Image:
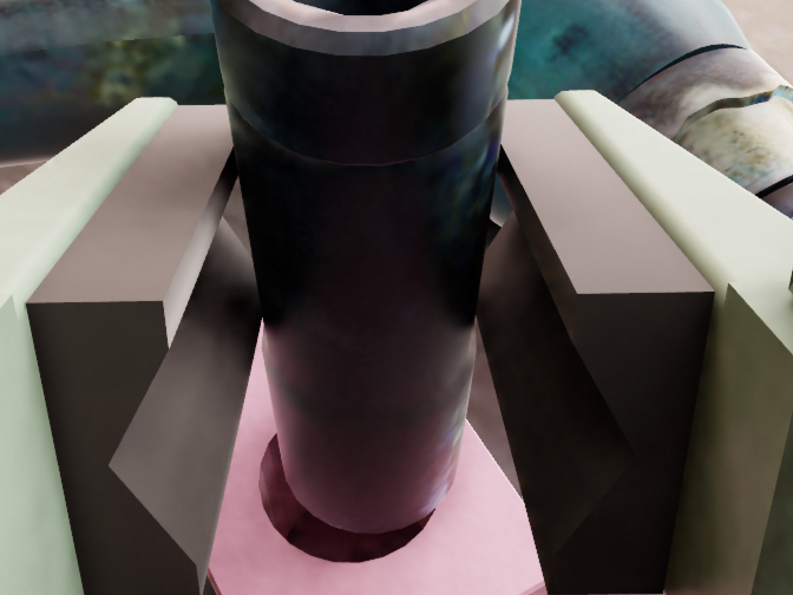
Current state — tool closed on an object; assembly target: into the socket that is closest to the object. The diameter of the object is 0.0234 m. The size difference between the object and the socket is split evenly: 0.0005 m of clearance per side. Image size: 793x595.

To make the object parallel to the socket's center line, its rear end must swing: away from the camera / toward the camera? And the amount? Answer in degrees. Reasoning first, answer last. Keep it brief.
If it were straight, the object would be seen about 27° from end-on
It's seen about 28° from end-on
Its rear end leans 28 - 27 = 1° away from the camera, so its leading end points toward the camera
Final answer: toward, 1°
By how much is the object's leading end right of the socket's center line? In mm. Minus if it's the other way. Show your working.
Leading end at [370, 456], socket at [350, 475]
Gap along the axis ≈ 1.2 mm
Pushed straight in, it lands at [370, 460]
Its miss has a component of 21.2 px right
Scale that way ≈ 7.43 px/mm
Offset = 21.2 / 7.43 = 2.9 mm
Final answer: 2.9
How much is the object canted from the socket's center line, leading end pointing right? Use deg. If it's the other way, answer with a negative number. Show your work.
Leading end at [370, 456]
50 mm back along its center line: [367, 193]
If it were straight, that would be at [362, 203]
The difference has a component of 5.2 px right
At about 11.19 px/mm, that's 5.2 / 11.19 = 0.5 mm
Its rear end leans asin(0.5 / 50) = 1° that way, so its leading end points left
Final answer: -1
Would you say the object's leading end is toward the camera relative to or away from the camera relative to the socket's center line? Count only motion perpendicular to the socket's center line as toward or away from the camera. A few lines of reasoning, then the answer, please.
Leading end at [370, 456], socket at [350, 475]
Gap along the axis ≈ 1.2 mm
Pushed straight in, it lands at [370, 460]
Its miss has a component of 13.9 px away from the camera
Scale that way ≈ 6.71 px/mm
Offset = 13.9 / 6.71 = 2.1 mm
Final answer: away
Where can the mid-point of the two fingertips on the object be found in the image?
[367, 209]
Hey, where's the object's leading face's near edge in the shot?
[375, 538]
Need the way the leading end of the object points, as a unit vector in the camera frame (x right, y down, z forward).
[0.01, 0.54, 0.84]
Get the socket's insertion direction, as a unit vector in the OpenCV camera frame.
[0.02, 0.51, 0.86]
